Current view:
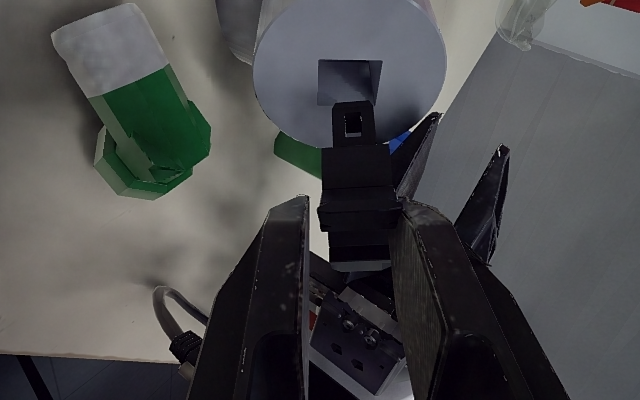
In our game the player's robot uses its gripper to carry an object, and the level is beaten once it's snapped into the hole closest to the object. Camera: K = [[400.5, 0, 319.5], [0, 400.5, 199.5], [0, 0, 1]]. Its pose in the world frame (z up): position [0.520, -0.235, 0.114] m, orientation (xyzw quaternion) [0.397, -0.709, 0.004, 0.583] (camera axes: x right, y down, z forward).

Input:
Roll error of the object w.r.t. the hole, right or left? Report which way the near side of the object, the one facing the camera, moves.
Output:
Left

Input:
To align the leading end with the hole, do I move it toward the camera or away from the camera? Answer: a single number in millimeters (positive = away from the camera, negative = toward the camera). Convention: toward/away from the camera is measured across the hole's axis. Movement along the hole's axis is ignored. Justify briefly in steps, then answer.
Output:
Leading end at (352, 109), hole at (348, 84)
Gap along the axis ≈ 10.0 mm
Pushed straight in, it lands at (350, 88)
Its miss has a component of 5.0 px away from the camera
Scale that way ≈ 2.63 px/mm
Offset = 5.0 / 2.63 = 1.9 mm
Final answer: -1.9

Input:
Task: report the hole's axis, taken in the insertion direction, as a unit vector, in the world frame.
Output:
[-0.05, -0.83, -0.56]

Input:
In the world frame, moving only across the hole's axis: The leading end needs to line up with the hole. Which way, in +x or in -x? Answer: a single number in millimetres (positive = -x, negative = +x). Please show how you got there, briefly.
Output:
Move right ≈ -0.6 mm, along [0.12, -0.56, 0.82]
Move away from the camera ≈ -1.9 mm, along [-0.99, -0.03, 0.13]
x: -0.6 × 0.12 + -1.9 × -0.99 = 1.8 mm
Final answer: -1.8

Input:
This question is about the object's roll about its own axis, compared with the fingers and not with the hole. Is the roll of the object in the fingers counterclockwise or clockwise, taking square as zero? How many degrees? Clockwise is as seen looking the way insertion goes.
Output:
7° counterclockwise

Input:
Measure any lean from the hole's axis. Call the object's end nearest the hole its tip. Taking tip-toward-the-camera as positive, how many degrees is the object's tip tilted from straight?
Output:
11 degrees

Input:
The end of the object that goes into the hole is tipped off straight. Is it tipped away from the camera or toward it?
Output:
toward

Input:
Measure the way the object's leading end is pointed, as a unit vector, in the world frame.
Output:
[0.15, -0.81, -0.56]

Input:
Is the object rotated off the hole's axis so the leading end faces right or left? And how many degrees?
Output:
1° right
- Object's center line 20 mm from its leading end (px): (355, 166)
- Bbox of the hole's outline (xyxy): [317, 59, 383, 106]
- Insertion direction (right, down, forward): [-0.01, -0.79, 0.61]
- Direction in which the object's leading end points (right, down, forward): [-0.01, -0.90, 0.44]
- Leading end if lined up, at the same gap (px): (350, 104)
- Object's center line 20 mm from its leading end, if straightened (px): (356, 157)
